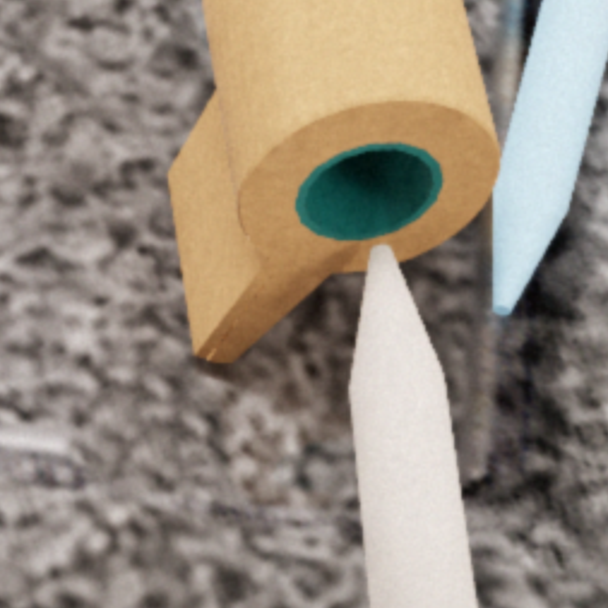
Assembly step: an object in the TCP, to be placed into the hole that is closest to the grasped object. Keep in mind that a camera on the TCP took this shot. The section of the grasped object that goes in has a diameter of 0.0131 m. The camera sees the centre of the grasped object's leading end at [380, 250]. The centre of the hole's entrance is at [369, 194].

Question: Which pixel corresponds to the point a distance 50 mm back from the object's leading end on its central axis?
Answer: [419, 570]

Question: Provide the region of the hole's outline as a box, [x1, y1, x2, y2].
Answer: [304, 150, 433, 234]

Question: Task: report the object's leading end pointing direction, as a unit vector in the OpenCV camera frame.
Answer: [-0.06, -0.94, 0.34]

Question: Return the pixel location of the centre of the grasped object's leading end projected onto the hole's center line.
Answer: [373, 215]

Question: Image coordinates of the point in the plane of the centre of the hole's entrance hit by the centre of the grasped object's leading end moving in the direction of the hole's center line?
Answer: [376, 229]

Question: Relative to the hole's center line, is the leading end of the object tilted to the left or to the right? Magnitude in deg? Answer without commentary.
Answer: right, 4°

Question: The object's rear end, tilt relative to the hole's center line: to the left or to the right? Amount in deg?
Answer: left, 4°

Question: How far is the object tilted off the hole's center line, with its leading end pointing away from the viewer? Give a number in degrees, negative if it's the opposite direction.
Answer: 1

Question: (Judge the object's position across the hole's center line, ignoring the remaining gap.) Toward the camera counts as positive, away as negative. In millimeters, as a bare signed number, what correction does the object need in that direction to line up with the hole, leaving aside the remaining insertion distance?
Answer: 8
